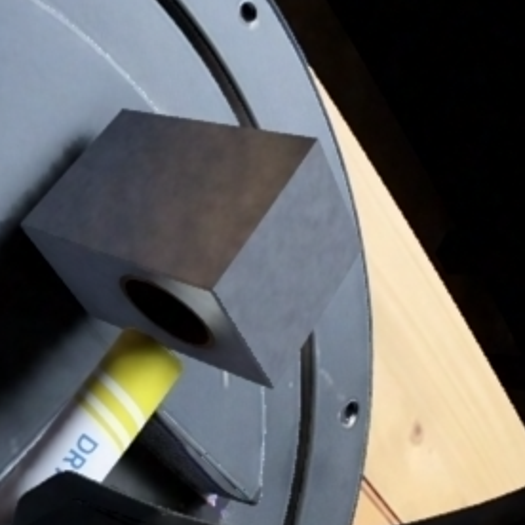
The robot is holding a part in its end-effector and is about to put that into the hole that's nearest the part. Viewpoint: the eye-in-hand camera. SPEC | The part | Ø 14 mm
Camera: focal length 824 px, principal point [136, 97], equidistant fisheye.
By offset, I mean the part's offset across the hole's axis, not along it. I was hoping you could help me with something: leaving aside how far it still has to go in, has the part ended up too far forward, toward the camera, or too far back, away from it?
back
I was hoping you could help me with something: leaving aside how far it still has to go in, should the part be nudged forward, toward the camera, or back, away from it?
forward
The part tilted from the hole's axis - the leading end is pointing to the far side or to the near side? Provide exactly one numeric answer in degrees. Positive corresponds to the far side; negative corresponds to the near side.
-3
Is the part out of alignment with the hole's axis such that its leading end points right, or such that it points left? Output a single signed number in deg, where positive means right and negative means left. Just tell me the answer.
-1
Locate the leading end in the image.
[155, 346]
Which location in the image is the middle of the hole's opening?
[166, 312]
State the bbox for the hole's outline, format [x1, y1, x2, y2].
[125, 279, 209, 344]
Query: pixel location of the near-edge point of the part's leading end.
[160, 339]
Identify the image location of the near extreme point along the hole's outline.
[176, 299]
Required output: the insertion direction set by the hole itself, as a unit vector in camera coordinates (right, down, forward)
[0.58, -0.66, 0.48]
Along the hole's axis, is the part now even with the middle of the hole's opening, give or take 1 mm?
No
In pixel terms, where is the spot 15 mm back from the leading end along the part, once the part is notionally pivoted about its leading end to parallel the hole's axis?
[109, 406]
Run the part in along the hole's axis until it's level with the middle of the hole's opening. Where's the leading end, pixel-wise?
[172, 323]
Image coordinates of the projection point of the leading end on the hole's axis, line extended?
[148, 336]
